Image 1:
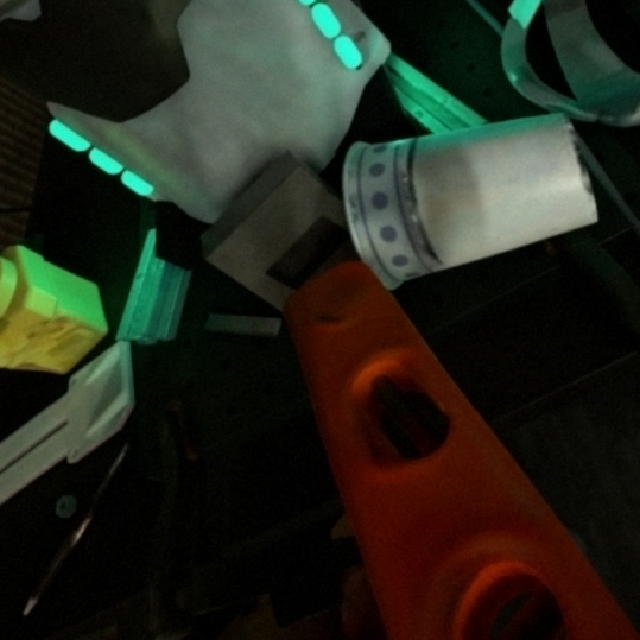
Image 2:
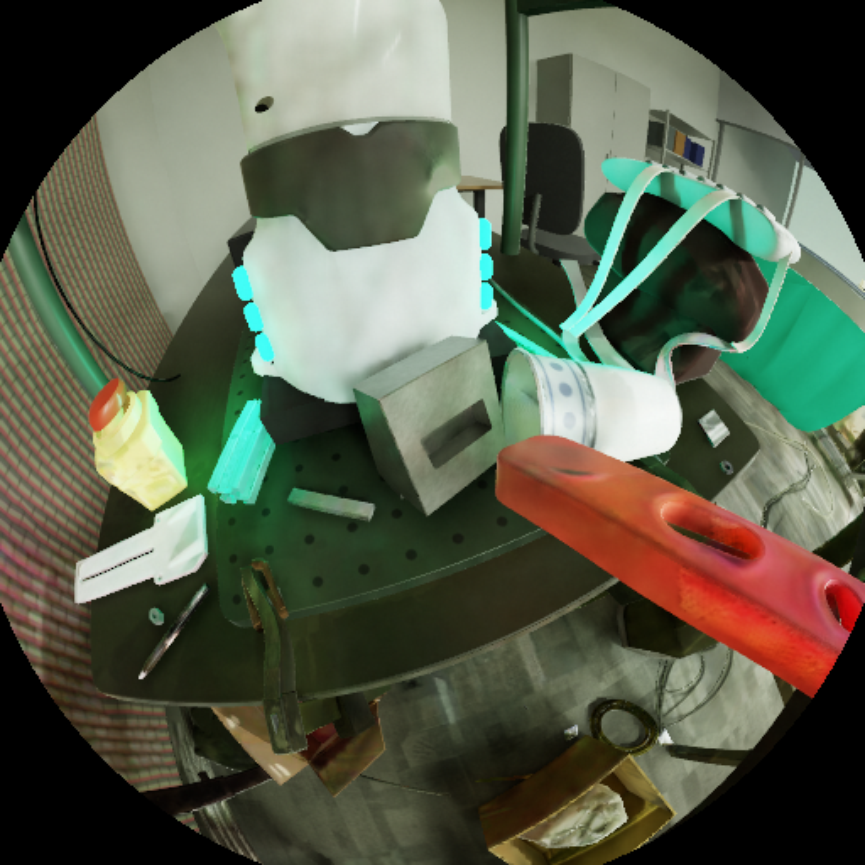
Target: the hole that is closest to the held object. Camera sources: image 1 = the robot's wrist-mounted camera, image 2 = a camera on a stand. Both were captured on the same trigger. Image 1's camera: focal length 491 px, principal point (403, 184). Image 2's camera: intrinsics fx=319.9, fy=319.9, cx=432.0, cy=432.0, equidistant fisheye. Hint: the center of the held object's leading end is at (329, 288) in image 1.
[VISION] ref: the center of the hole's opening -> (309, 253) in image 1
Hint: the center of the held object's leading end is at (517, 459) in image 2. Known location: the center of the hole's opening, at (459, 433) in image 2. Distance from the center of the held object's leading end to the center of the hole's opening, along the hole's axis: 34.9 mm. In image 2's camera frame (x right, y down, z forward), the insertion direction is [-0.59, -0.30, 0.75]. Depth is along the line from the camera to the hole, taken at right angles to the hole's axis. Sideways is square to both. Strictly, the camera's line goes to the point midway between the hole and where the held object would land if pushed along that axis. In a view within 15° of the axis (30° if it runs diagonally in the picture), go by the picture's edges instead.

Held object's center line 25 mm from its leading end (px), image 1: (347, 323)
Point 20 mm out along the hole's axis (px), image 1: (320, 273)
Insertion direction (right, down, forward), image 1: [-0.40, -0.31, 0.86]
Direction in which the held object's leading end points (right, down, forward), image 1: [-0.40, -0.34, 0.85]
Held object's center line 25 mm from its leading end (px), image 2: (570, 487)
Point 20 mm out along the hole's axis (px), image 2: (490, 448)
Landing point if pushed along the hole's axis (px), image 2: (460, 432)
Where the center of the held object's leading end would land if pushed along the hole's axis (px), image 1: (309, 252)
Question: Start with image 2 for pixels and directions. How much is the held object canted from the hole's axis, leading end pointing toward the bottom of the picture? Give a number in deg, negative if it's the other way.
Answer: -1
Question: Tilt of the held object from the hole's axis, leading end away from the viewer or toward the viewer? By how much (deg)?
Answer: 0°
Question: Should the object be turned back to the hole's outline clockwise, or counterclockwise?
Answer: counterclockwise
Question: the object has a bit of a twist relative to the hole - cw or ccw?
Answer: cw
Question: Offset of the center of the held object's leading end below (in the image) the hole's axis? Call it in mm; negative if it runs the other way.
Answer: -0.6
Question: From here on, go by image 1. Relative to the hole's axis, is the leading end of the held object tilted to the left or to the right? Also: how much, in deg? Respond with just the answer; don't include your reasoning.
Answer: 1° right
